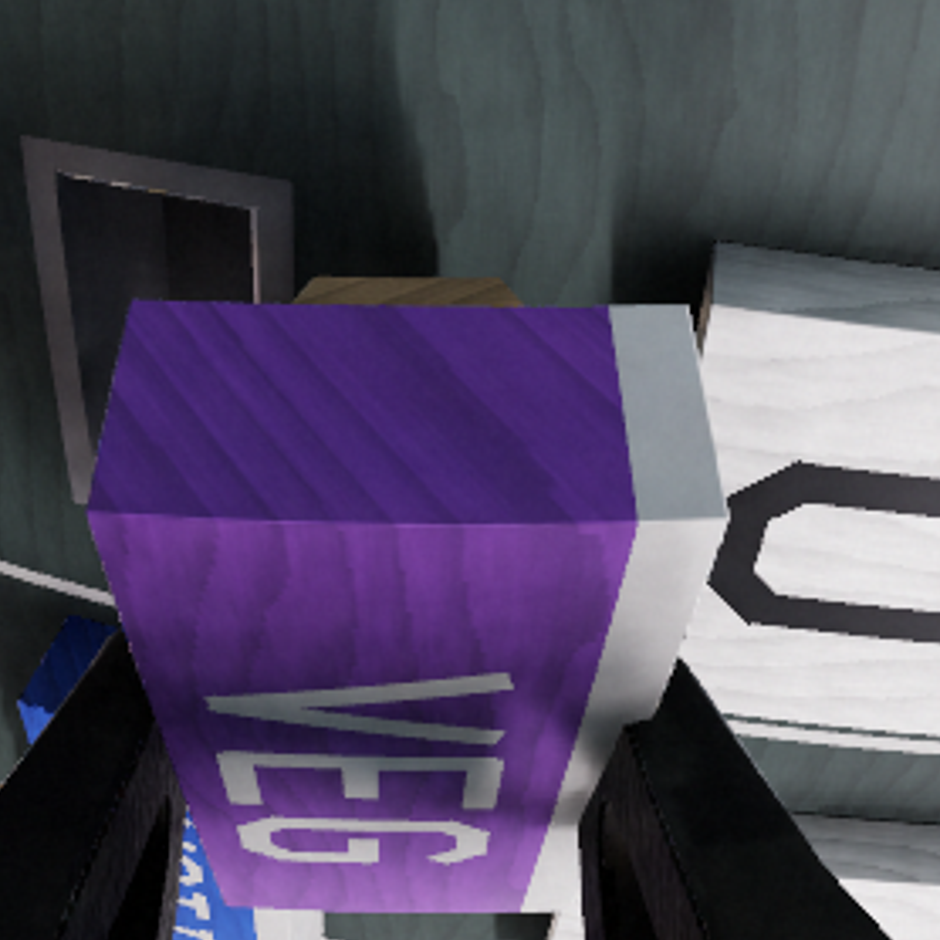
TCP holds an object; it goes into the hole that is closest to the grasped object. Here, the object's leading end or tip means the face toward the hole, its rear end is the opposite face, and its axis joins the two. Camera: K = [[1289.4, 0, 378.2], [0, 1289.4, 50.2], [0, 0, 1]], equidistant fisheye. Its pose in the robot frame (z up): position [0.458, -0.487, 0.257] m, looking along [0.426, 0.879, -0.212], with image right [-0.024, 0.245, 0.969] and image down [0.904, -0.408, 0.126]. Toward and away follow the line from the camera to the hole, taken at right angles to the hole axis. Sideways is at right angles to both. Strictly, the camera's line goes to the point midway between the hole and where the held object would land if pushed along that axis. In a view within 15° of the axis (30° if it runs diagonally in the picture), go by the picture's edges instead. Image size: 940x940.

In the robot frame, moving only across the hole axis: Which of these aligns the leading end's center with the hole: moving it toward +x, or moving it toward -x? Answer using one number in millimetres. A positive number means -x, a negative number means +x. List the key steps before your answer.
Move to the right ≈ -22.8 mm, along [0.37, -0.01, 0.93]
Move away from the viewer ≈ 16.1 mm, along [0.93, 0.00, -0.37]
x: -22.8 × 0.37 + 16.1 × 0.93 = 6.5 mm
So: -6.5

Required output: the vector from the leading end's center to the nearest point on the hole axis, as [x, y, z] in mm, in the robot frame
[6.6, 0.4, -27.1]

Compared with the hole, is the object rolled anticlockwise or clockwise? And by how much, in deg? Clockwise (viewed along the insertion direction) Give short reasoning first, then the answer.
Across its leading end, its midline runs from [316, 415] to [494, 417]
Matched to the hole, that would run from [316, 415] to [494, 417]
So it's rolled about 0°
So: 0 degrees

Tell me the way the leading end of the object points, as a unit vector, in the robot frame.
[-0.19, 0.96, -0.22]

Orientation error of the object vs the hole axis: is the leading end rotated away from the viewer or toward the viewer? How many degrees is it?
Toward, 5 degrees

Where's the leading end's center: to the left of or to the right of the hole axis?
Right

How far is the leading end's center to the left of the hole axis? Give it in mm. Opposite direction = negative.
-22.8

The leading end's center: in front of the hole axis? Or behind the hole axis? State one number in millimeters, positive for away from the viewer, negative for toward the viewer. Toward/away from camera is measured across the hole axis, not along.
-16.1

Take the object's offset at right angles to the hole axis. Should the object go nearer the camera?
No

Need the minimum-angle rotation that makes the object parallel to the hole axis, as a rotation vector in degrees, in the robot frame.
[14, 0, -11]

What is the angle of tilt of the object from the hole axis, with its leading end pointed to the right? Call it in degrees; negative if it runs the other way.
-17

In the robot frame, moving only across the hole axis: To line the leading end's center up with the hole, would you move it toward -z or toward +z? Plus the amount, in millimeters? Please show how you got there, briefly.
Move to the right ≈ -22.8 mm, along [0.37, -0.01, 0.93]
Move away from the viewer ≈ 16.1 mm, along [0.93, 0.00, -0.37]
z: -22.8 × 0.93 + 16.1 × -0.37 = -27.2 mm
So: -z, 27.2 mm
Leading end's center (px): [405, 416]
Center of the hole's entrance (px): [167, 365]
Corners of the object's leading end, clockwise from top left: [307, 270], [508, 272], [483, 529], [324, 527]
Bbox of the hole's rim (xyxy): [59, 176, 265, 526]
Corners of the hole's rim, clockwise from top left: [59, 176], [253, 211], [265, 526], [99, 485]
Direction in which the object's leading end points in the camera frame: [0.02, -0.59, 0.81]
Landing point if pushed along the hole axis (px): [425, 365]
